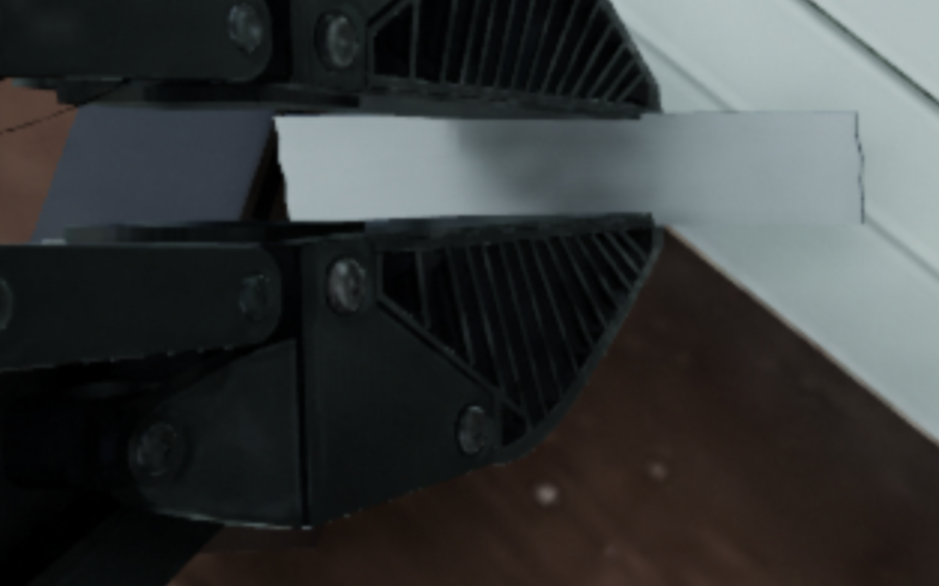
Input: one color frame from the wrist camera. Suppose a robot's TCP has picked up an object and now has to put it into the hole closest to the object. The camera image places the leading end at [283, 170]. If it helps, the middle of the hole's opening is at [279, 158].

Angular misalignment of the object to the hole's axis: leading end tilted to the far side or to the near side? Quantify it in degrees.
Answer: far side, 10°
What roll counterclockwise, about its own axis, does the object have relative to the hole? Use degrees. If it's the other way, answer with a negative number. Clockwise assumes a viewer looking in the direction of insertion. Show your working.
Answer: Across its leading end, its midline runs from [274, 115] to [292, 223]
Matched to the hole, that would run from [290, 117] to [276, 223]
So it's rolled about 25° counterclockwise
Answer: 25
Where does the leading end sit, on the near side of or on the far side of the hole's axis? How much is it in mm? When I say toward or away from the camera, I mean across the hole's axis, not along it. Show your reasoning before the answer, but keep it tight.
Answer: Leading end at [283, 170], hole at [279, 158]
Gap along the axis ≈ 5.2 mm
Pushed straight in, it lands at [241, 160]
Its miss has a component of 36.0 px to the near side
Scale that way ≈ 3.94 px/mm
Offset = 36.0 / 3.94 = 9.1 mm
Answer: near side, 9.1 mm
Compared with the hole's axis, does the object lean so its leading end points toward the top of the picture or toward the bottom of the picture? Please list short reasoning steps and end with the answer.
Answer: Leading end at [283, 170]
50 mm back along its center line: [660, 169]
If it were straight, that would be at [671, 259]
The difference has a component of 84.0 px toward the top of the picture
At about 7.89 px/mm, that's 84.0 / 7.89 = 10.6 mm
Its back end leans asin(10.6 / 50) = 12° that way, so its leading end points toward the bottom of the picture
Answer: down
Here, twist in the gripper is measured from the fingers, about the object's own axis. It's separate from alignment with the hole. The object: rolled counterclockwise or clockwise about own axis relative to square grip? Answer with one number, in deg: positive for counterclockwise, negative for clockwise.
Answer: 11
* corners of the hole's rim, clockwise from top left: [292, 93], [307, 102], [266, 223], [251, 217]
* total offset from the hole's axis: 9.2 mm
